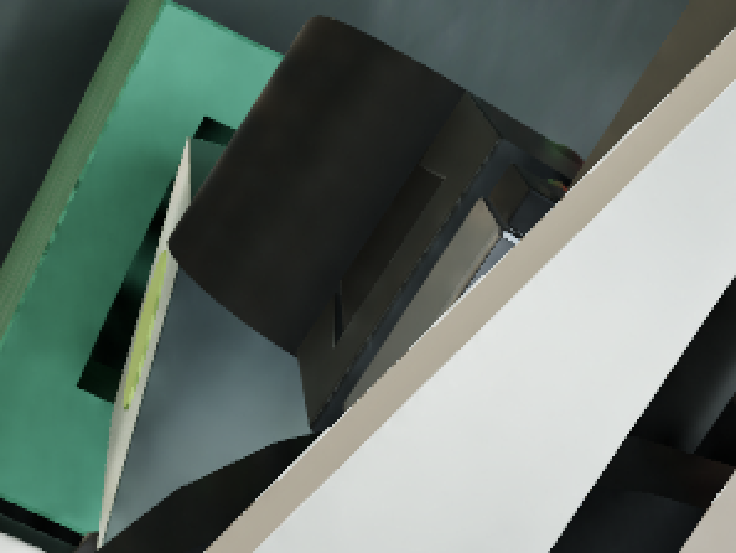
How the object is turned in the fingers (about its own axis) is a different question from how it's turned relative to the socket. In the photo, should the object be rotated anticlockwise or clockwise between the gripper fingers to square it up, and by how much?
It should be rotated 16° clockwise between the fingers.
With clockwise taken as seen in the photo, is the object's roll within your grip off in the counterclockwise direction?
Yes
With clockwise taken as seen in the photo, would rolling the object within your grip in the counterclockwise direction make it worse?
Yes
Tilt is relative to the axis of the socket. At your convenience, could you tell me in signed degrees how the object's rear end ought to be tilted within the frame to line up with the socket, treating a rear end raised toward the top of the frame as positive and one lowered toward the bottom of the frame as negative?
+8°
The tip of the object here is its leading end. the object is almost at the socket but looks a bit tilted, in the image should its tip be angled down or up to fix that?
its tip should be angled down.
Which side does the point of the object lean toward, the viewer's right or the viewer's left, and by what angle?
The viewer's right, 8°
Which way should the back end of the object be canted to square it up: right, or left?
It should be canted right.
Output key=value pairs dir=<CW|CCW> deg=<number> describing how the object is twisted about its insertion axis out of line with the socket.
dir=CCW deg=11
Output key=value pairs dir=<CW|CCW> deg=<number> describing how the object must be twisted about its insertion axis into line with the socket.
dir=CW deg=11
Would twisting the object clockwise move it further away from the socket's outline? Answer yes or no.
No
